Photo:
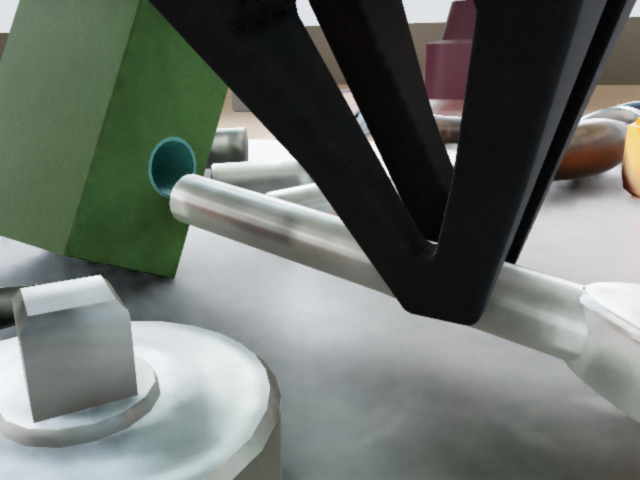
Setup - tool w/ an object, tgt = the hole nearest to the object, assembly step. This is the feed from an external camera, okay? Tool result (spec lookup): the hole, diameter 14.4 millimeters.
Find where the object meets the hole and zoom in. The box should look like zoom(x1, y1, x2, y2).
zoom(90, 90, 350, 350)
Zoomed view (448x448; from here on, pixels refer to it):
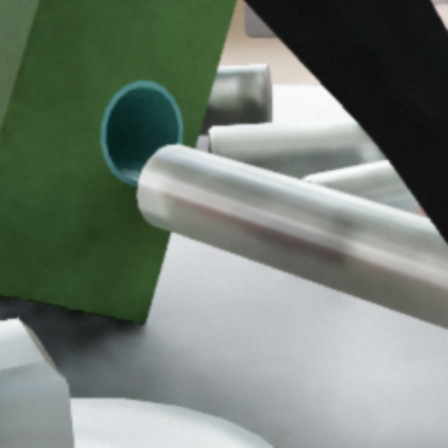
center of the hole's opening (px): (143, 134)
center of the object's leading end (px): (162, 184)
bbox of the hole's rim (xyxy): [105, 86, 178, 180]
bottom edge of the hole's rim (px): (136, 180)
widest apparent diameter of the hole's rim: 94 px
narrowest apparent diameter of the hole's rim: 73 px
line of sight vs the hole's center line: 41 degrees
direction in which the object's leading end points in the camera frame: [-0.82, -0.26, 0.51]
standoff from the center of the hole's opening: 8.5 mm
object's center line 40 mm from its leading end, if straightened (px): (380, 224)
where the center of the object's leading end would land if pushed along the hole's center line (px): (124, 176)
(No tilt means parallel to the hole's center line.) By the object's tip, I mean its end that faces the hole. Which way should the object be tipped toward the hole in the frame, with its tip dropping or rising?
dropping
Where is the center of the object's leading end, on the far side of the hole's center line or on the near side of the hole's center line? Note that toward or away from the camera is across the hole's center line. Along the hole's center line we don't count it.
near side
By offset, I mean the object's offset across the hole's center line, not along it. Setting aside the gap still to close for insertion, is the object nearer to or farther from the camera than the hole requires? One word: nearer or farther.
nearer
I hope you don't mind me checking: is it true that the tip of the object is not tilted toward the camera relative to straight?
No
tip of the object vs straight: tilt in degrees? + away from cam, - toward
-3°
